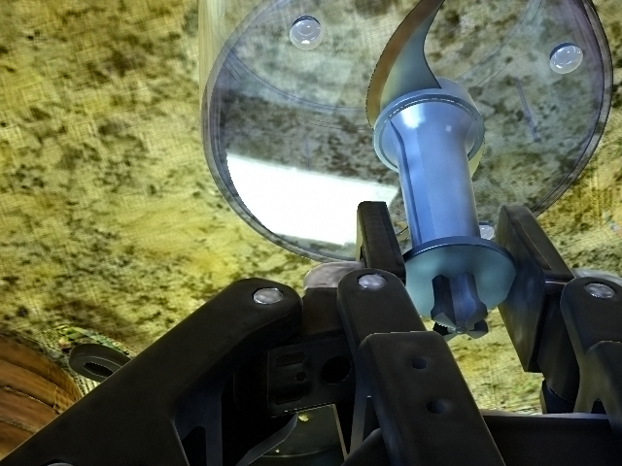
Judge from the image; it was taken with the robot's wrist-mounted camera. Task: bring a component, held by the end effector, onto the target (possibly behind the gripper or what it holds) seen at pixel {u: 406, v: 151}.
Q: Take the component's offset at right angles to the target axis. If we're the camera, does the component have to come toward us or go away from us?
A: away from us
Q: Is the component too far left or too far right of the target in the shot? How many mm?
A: Right, 7.0 mm
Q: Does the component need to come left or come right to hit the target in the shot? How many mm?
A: Left, 7.0 mm
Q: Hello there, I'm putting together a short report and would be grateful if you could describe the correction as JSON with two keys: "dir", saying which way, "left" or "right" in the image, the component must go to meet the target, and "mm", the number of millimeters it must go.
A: {"dir": "left", "mm": 7.0}
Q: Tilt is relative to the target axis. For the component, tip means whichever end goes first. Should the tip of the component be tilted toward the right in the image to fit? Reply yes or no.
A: no
